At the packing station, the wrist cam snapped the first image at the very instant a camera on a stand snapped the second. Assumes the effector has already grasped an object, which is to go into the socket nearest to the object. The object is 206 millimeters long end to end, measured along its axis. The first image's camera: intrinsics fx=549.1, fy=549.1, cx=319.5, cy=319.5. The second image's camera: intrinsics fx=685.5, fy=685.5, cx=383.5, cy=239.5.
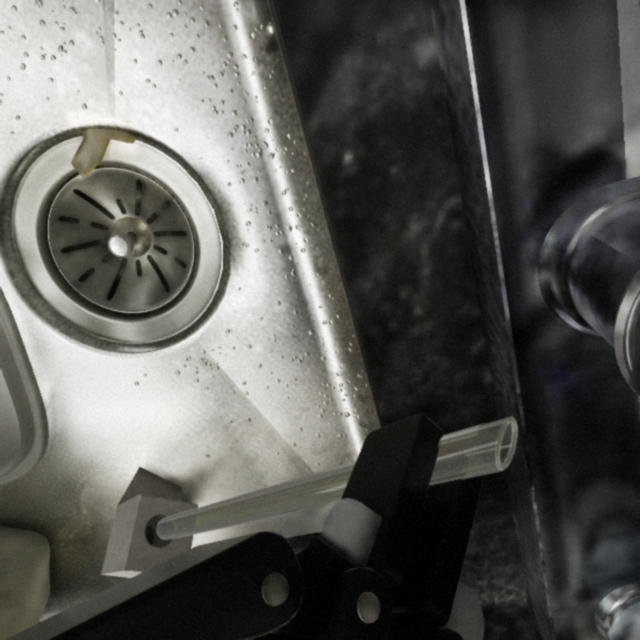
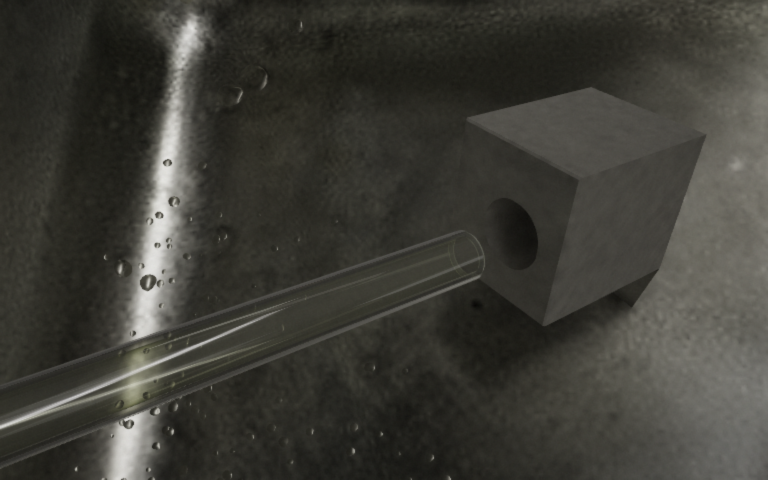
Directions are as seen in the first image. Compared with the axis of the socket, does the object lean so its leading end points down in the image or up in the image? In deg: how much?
1° up
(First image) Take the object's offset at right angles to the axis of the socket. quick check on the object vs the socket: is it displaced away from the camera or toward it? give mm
toward the camera, 2 mm
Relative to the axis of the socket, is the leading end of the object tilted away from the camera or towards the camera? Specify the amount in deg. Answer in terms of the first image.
0°
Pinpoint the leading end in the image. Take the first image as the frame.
x=166, y=528
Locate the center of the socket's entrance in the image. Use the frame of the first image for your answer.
x=160, y=531
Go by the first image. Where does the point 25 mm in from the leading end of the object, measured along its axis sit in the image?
x=185, y=523
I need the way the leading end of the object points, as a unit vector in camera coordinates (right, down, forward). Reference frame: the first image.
[-0.56, 0.37, 0.74]
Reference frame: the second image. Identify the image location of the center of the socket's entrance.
x=510, y=234
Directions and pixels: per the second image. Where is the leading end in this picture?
x=468, y=254
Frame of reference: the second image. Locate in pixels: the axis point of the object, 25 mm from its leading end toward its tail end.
x=365, y=292
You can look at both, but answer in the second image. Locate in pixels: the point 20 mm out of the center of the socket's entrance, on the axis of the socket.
x=438, y=262
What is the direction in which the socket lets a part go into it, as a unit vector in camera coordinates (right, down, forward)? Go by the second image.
[0.80, -0.28, 0.53]
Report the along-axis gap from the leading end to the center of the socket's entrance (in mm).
14
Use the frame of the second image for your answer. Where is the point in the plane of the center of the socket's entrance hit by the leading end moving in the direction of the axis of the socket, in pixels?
x=516, y=235
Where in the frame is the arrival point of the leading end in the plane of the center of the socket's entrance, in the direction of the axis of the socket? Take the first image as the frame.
x=156, y=531
